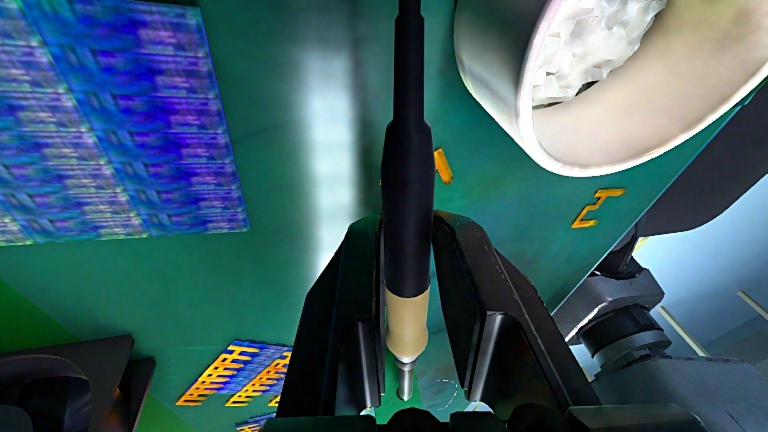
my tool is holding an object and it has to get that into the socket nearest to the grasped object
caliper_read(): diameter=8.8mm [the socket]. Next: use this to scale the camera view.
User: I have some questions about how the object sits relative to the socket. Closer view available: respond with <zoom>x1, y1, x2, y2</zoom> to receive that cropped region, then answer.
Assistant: <zoom>350, 332, 450, 432</zoom>
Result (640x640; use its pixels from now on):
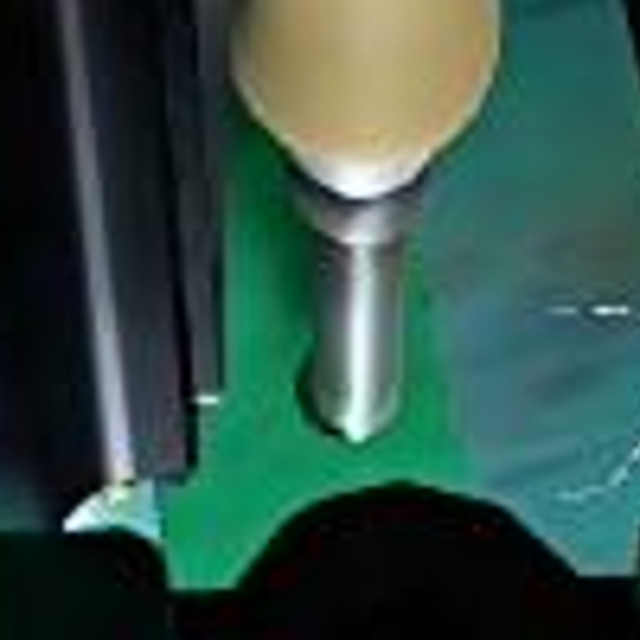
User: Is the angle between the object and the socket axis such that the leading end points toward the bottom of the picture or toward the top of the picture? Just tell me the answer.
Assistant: Down
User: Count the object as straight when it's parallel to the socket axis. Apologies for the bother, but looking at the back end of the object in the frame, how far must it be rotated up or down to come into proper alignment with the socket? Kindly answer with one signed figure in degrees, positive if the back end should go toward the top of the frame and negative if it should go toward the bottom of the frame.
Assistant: -4°
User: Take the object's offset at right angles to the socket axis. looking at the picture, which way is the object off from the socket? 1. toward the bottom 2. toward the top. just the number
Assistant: 1
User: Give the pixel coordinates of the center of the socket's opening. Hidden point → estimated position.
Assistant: [338, 387]
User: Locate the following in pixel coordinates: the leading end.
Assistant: [356, 433]
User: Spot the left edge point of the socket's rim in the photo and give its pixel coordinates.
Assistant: [294, 388]
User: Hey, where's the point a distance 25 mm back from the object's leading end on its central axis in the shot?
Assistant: [357, 330]
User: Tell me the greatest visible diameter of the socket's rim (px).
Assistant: 98
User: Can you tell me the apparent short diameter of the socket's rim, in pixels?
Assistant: 87
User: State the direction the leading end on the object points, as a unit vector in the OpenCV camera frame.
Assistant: [0.04, 0.76, 0.65]
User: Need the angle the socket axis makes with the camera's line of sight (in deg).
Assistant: 15
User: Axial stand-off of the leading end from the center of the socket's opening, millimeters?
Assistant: 1.9 mm
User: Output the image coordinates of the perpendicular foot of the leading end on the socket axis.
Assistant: [338, 381]
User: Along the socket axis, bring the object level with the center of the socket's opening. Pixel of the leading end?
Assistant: [356, 439]
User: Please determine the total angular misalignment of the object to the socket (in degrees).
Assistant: 5
